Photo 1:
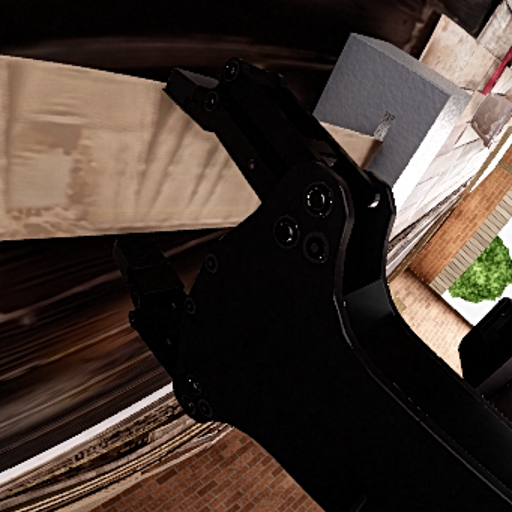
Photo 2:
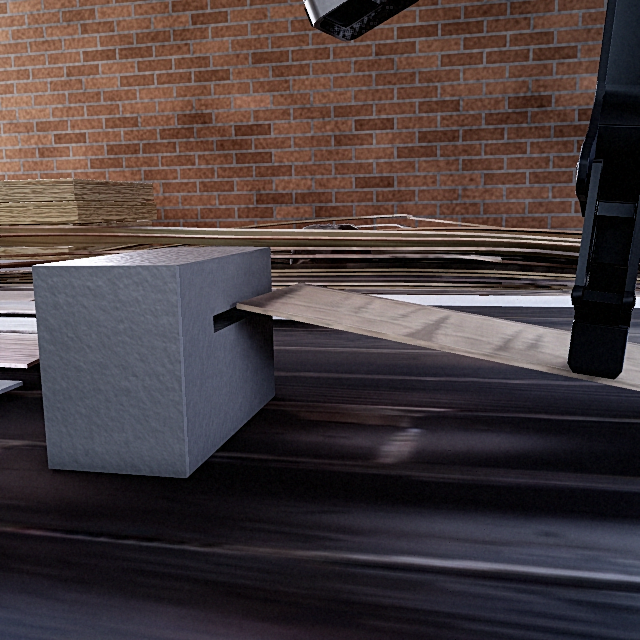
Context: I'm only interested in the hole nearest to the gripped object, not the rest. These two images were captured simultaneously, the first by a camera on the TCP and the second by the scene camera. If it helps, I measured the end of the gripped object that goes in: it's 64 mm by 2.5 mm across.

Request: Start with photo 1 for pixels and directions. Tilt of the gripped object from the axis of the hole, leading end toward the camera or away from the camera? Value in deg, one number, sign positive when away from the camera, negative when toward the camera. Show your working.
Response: Leading end at (357, 180)
50 mm back along its center line: (311, 177)
If it were straight, that would be at (311, 198)
The difference has a component of 5.2 px toward the camera
At about 1.37 px/mm, that's 5.2 / 1.37 = 3.8 mm
Its rear end leans asin(3.8 / 50) = 4° that way, so its leading end points away from the camera
Final answer: 4
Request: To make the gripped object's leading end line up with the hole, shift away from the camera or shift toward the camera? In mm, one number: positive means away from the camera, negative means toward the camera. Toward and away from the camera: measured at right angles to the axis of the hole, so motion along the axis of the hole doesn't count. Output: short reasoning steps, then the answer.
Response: Photo 1: leading end at (357, 180), hole at (367, 156)
Photo 2: leading end at (271, 294), hole at (240, 312)
Let g be the gap along the axis, d the offset away from photo 1's camera, and s the offset downward in photo 1
s ≈ 13.7 mm
In photo 1 it looks 10.8 mm out along the axis: 0.51 g + 0.86 d - 0.05 s = 10.8
In photo 2 it looks 14.4 mm out along the axis: 0.94 g + 0.29 d + 0.15 s = 14.4
Solving: g = 11.0 mm, d = 6.8 mm
Final answer: -6.8
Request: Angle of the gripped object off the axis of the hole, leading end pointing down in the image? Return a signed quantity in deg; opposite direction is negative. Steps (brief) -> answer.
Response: Leading end at (357, 180)
50 mm back along its center line: (311, 177)
If it were straight, that would be at (311, 198)
The difference has a component of 20.1 px up in the image
At about 1.79 px/mm, that's 20.1 / 1.79 = 11.2 mm
Its rear end leans asin(11.2 / 50) = 13° that way, so its leading end points down in the image
Final answer: 13
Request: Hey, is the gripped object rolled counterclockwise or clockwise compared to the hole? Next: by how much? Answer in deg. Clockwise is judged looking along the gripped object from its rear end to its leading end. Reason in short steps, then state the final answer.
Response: Across its leading end, its midline runs from (333, 218) to (382, 140)
Matched to the hole, that would run from (332, 216) to (384, 142)
So it's rolled about 3° counterclockwise
Final answer: 3 degrees counterclockwise
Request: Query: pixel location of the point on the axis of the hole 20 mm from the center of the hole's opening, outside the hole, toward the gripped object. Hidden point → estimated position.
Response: (351, 160)
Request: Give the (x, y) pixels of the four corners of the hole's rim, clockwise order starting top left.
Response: (386, 111), (395, 117), (348, 196), (341, 190)
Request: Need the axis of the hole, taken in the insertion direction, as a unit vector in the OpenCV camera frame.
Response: [0.61, -0.24, 0.75]
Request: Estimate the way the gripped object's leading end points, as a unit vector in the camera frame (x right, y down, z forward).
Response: [0.61, -0.01, 0.79]
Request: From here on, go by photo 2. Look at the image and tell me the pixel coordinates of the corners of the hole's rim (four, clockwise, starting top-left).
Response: (213, 316), (262, 295), (262, 309), (213, 333)
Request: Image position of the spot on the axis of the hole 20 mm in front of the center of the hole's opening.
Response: (282, 313)
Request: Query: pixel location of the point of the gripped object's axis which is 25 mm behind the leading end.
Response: (318, 303)
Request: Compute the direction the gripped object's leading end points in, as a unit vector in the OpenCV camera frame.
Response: [-0.91, -0.18, 0.38]
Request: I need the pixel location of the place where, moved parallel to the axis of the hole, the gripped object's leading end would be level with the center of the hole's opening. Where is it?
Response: (249, 294)
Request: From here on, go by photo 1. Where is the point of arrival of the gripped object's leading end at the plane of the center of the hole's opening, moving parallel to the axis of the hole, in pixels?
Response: (365, 177)
